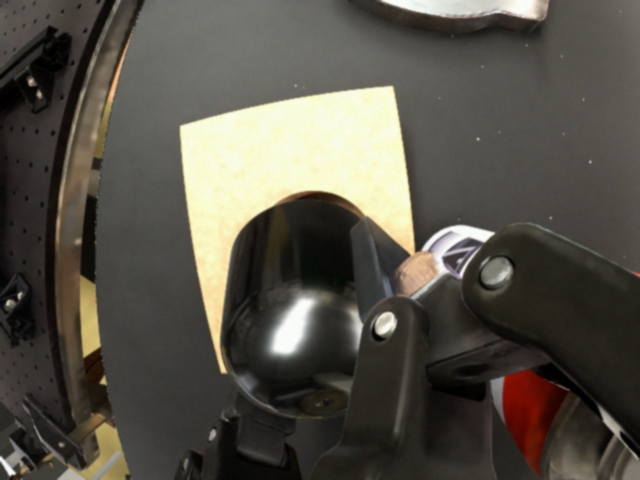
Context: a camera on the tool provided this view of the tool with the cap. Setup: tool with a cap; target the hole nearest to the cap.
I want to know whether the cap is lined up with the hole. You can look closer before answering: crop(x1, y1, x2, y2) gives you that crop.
crop(130, 80, 480, 430)
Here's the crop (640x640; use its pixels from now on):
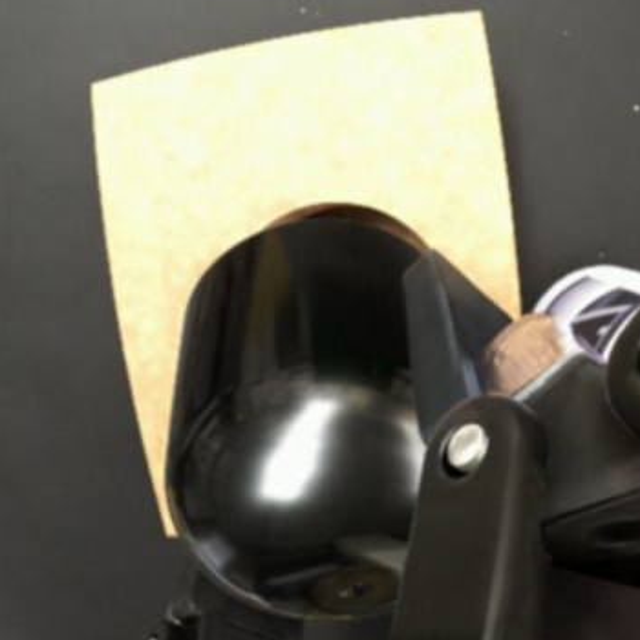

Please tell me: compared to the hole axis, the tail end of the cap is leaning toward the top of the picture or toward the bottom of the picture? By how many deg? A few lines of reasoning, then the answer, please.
Leading end at [319, 339]
50 mm back along its center line: [351, 574]
If it were straight, that would be at [247, 434]
The difference has a component of 160.1 px toward the bottom of the picture
At about 7.01 px/mm, that's 160.1 / 7.01 = 22.8 mm
Its tail end leans asin(22.8 / 50) = 27° that way, so its leading end points toward the top of the picture
So: 27° down

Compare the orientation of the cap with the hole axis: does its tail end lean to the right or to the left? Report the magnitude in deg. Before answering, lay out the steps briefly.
Leading end at [319, 339]
50 mm back along its center line: [351, 574]
If it were straight, that would be at [247, 434]
The difference has a component of 88.1 px to the right
At about 8.15 px/mm, that's 88.1 / 8.15 = 10.8 mm
Its tail end leans asin(10.8 / 50) = 12° that way, so its leading end points to the left
So: 12° right
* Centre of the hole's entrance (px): [335, 321]
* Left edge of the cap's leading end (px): [186, 354]
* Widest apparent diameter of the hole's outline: 234 px
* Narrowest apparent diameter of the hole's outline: 227 px
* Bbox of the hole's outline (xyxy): [222, 202, 454, 432]
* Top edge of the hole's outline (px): [335, 202]
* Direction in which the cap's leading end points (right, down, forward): [-0.12, -0.57, 0.82]
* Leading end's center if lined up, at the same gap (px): [321, 341]
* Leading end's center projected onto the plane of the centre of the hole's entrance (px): [334, 320]
